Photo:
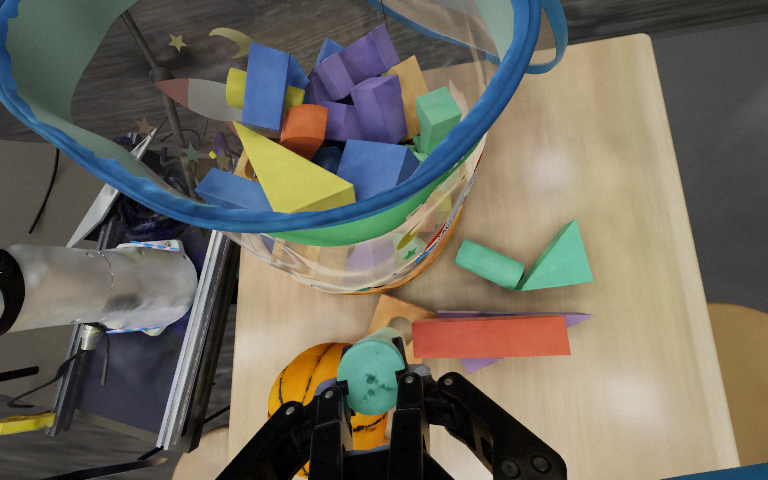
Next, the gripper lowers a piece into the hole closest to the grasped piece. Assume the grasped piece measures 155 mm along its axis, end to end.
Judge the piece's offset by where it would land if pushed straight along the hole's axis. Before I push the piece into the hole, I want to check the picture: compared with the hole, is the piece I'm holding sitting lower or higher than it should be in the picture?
lower

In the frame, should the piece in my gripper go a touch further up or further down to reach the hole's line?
up

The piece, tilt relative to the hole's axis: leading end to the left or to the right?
left

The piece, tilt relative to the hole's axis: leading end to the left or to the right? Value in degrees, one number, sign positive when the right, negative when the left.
-7

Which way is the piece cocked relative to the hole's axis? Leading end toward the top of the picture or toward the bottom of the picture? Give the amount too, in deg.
down, 5°
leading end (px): [388, 345]
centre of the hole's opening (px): [399, 332]
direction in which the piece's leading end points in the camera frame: [0.08, 0.25, 0.96]

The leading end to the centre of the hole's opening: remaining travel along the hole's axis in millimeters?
Hard to tell from nearly end-on: probably 48 to 87 mm. A side view would settle it.
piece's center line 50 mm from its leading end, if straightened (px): [377, 356]
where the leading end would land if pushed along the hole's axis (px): [397, 336]
